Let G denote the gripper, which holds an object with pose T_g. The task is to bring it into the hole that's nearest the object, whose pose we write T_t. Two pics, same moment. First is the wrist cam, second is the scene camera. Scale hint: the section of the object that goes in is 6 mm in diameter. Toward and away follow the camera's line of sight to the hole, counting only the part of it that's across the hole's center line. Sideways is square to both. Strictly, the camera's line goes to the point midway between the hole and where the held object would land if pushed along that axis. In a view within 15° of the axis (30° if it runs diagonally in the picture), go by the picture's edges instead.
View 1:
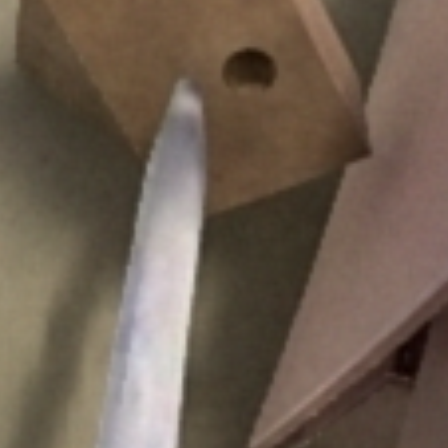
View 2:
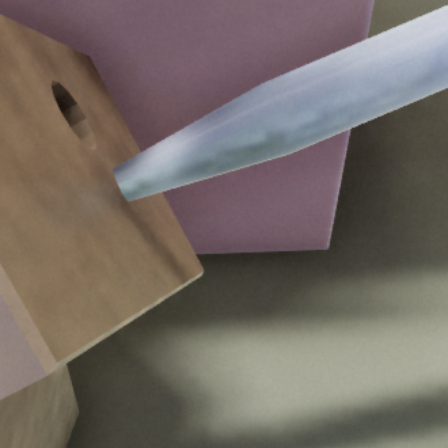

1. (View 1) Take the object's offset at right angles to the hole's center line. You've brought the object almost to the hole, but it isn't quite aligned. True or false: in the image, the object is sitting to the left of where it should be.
True
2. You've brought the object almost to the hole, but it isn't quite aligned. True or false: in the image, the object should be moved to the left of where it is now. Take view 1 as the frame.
False
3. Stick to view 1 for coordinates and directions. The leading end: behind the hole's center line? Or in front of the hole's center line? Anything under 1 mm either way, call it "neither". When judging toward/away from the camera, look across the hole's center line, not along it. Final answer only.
behind
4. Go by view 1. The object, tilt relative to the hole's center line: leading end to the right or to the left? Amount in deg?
right, 1°
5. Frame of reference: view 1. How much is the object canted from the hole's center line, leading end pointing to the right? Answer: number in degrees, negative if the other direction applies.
1
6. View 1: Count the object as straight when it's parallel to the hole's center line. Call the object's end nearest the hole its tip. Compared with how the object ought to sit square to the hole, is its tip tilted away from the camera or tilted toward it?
Toward it
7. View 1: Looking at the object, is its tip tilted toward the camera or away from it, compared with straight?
toward
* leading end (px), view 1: [188, 88]
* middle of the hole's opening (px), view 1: [249, 72]
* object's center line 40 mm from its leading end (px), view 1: [154, 349]
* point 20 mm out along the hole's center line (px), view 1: [248, 167]
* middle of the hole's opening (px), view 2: [74, 115]
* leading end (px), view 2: [120, 185]
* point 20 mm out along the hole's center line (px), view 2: [270, 5]
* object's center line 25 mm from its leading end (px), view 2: [378, 71]
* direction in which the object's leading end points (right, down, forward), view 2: [-0.92, 0.40, 0.02]
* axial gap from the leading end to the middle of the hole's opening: 1.1 mm
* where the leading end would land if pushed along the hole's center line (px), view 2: [110, 191]
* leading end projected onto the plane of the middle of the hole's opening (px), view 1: [188, 84]
